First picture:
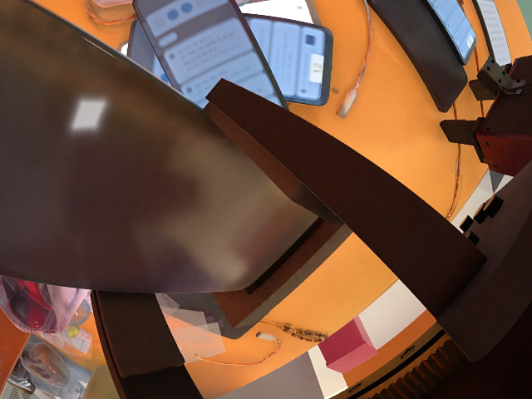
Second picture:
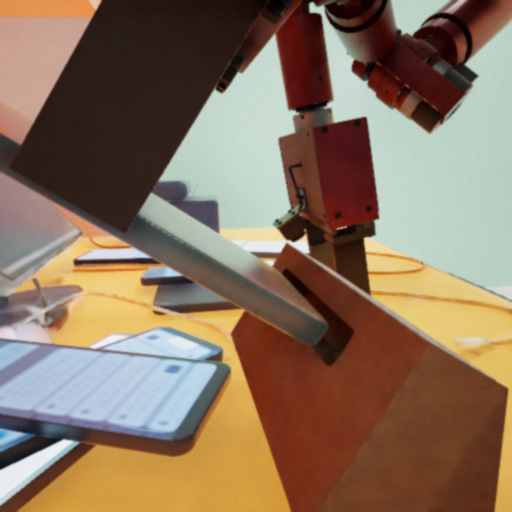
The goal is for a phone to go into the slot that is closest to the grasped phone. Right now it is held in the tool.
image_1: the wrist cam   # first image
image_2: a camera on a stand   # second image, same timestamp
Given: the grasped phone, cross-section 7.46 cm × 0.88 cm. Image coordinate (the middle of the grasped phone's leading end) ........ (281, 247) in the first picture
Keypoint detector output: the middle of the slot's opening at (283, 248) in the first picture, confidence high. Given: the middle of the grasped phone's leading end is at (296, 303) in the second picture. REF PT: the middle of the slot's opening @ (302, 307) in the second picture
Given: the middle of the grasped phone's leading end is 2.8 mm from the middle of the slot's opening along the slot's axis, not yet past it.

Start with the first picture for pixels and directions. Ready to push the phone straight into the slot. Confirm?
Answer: Yes. It's lined up and straight, so guide it straight in.
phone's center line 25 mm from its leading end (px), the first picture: (258, 243)
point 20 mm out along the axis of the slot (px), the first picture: (266, 244)
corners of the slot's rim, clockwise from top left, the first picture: (320, 193), (336, 207), (249, 296), (238, 279)
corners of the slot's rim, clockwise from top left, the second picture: (285, 267), (355, 331), (330, 370), (270, 292)
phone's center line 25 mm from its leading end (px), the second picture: (243, 272)
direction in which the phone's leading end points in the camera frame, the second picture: [0.82, 0.50, 0.27]
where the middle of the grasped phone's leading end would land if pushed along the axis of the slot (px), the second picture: (302, 307)
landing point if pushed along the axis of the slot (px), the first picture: (283, 248)
